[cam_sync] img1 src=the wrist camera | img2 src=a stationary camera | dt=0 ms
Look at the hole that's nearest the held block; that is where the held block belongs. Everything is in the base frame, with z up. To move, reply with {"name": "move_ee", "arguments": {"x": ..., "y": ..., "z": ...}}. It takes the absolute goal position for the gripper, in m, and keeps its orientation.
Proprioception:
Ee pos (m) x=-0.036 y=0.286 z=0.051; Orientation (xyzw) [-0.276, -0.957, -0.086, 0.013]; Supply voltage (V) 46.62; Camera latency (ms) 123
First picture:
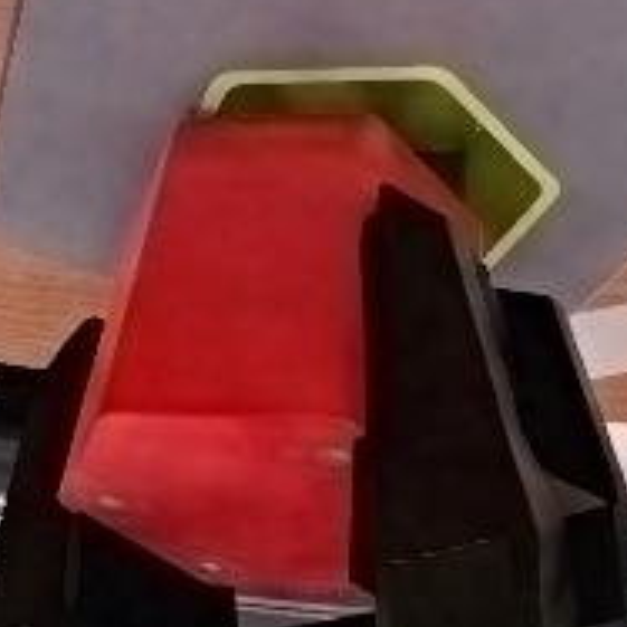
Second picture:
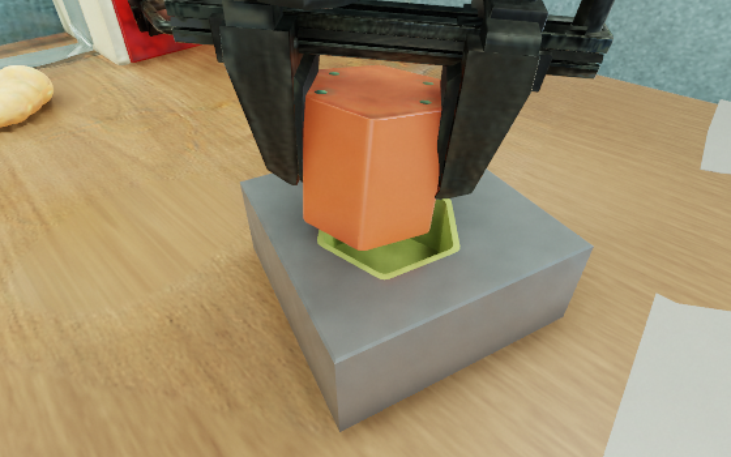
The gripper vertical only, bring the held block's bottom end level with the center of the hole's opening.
{"name": "move_ee", "arguments": {"x": -0.036, "y": 0.286, "z": 0.047}}
